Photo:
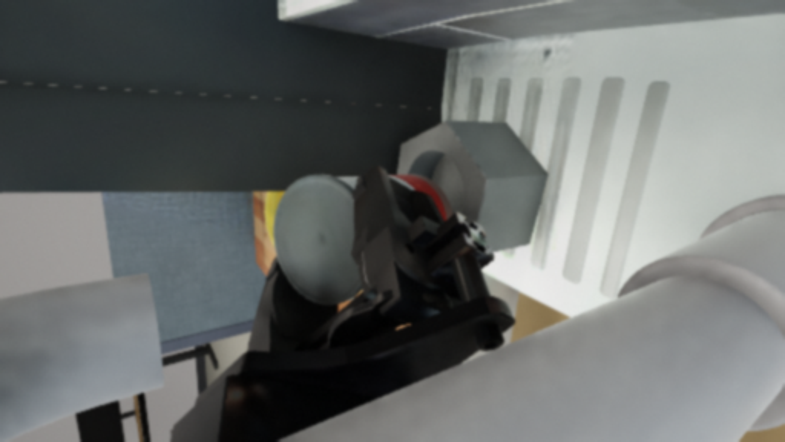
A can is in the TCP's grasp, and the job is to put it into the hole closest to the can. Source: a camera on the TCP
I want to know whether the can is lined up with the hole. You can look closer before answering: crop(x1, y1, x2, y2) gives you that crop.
crop(230, 60, 530, 360)
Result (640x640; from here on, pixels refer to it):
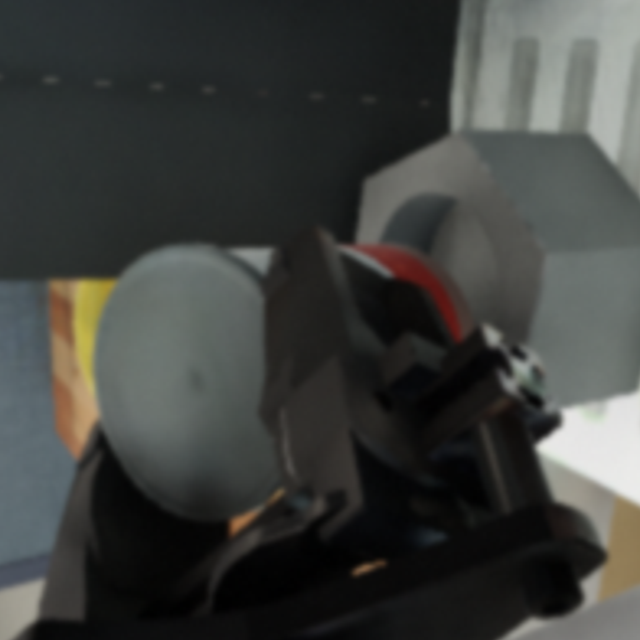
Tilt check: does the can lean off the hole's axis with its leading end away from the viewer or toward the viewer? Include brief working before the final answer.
If it were straight, the can would be seen about 53° from end-on
It's seen about 30° from end-on
Its rear end leans 53 - 30 = 23° toward the viewer, so its leading end points away from the viewer
Answer: away
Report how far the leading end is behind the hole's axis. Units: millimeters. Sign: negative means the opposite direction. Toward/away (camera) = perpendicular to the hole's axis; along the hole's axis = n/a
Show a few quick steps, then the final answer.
Leading end at [387, 340], hole at [431, 289]
Gap along the axis ≈ 14.0 mm
Pushed straight in, it lands at [438, 333]
Its miss has a component of 2.3 px toward the viewer
Scale that way ≈ 2.92 px/mm
Offset = 2.3 / 2.92 = 0.8 mm
Answer: -0.8
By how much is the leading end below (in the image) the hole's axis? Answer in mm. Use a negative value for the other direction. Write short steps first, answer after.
Leading end at [387, 340], hole at [431, 289]
Gap along the axis ≈ 14.0 mm
Pushed straight in, it lands at [438, 333]
Its miss has a component of 44.4 px toward the bottom of the picture
Scale that way ≈ 4.51 px/mm
Offset = 44.4 / 4.51 = 9.8 mm
Answer: 9.8
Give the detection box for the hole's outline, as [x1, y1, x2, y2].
[373, 192, 499, 384]
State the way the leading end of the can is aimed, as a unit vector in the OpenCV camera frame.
[0.54, -0.11, 0.84]
